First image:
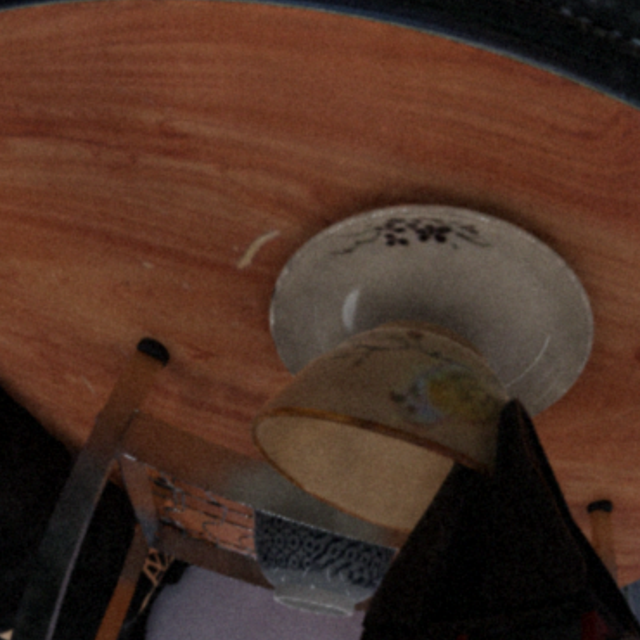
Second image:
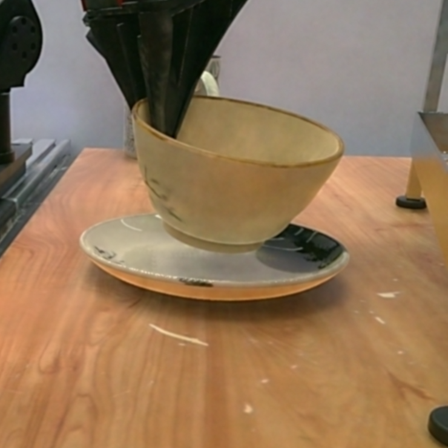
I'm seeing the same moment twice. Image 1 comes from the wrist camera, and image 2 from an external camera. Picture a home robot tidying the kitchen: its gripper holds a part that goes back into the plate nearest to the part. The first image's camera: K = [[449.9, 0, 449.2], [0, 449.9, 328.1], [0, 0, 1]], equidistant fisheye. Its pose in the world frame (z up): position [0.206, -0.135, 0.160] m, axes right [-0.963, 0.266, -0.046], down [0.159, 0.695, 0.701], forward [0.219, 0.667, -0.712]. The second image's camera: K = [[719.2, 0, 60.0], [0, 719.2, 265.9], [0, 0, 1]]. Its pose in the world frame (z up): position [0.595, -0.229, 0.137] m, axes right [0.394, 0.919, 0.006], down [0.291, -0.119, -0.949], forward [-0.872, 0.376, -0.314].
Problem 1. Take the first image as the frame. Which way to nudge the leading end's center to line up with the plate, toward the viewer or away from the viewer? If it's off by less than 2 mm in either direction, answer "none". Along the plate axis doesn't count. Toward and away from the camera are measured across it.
none
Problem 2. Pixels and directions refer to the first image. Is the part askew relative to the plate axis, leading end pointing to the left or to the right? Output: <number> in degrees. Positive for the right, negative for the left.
9.9
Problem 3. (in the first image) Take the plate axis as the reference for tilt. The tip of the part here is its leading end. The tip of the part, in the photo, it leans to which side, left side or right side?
right
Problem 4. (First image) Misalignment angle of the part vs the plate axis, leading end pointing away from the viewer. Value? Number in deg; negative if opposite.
-5.1
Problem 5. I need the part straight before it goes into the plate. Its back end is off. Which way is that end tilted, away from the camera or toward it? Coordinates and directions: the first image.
Away from the camera.
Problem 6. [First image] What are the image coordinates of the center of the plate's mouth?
[431, 351]
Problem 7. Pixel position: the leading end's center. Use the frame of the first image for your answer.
[426, 363]
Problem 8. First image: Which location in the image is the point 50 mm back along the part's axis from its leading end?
[394, 462]
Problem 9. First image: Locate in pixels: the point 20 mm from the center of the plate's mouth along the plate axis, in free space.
[428, 385]
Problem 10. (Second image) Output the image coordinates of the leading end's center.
[212, 230]
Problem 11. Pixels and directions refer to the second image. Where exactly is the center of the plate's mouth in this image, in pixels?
[209, 242]
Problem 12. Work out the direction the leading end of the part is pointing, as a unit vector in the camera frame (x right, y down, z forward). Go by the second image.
[-0.10, 0.88, 0.47]
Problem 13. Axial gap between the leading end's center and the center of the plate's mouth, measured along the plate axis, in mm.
7.6 mm
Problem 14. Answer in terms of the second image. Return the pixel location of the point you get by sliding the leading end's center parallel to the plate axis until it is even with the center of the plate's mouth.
[211, 243]
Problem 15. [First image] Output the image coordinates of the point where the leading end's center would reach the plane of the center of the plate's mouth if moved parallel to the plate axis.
[427, 351]
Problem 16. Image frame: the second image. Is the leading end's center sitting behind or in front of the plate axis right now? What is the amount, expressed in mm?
in front, 1.5 mm
